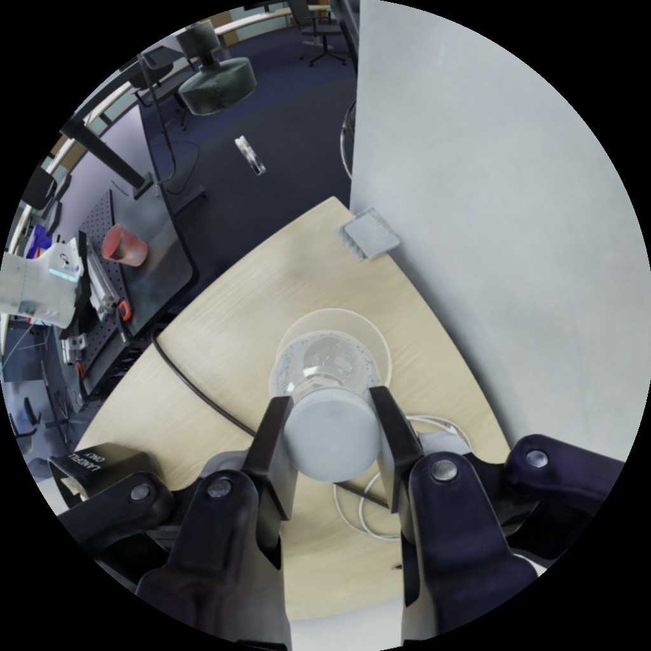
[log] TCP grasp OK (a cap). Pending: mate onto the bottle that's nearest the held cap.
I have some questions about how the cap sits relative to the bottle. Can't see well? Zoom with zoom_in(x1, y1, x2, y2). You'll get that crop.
zoom_in(270, 310, 440, 480)
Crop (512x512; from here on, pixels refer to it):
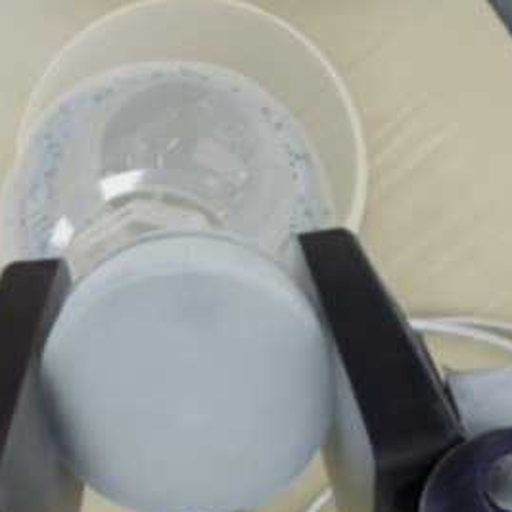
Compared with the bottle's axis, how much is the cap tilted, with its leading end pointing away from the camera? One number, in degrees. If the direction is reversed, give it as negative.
0
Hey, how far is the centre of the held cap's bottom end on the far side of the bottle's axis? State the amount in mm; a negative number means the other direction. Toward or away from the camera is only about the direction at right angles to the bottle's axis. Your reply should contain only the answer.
2
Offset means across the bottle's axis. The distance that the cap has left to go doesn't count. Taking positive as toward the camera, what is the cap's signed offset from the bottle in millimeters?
-2 mm
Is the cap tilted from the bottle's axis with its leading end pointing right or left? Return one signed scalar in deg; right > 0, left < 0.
0
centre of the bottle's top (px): [148, 299]
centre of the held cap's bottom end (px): [187, 356]
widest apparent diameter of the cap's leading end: 269 px
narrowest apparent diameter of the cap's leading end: 243 px
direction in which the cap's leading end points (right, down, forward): [0.04, 0.08, 1.00]
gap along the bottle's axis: 14 mm
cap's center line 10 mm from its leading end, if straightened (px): [185, 394]
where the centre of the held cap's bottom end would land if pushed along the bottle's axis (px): [189, 316]
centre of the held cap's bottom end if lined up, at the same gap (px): [138, 335]
